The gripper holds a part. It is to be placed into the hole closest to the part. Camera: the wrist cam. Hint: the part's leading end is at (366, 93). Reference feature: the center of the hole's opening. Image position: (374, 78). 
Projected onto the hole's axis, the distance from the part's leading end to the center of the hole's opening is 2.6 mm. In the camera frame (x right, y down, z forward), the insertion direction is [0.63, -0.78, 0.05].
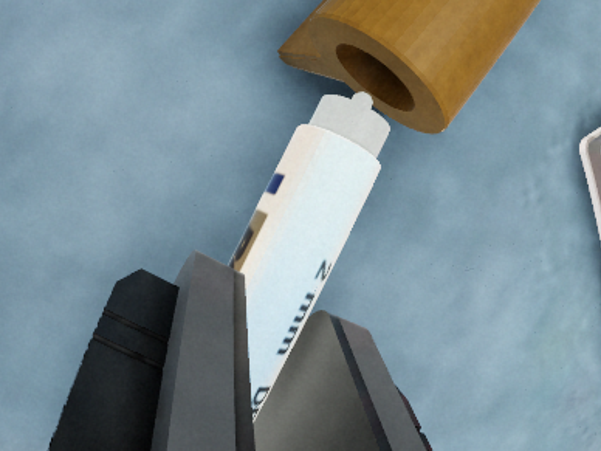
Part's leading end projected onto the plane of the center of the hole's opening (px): (377, 80)
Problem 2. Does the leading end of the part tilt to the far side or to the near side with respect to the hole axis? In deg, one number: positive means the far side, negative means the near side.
4
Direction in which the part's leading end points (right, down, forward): [0.44, -0.89, 0.10]
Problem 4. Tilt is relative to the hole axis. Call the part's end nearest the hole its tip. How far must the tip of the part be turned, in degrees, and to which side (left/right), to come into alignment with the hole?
12 degrees, right
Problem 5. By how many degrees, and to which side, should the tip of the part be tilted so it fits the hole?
12° to the right
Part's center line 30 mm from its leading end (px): (273, 280)
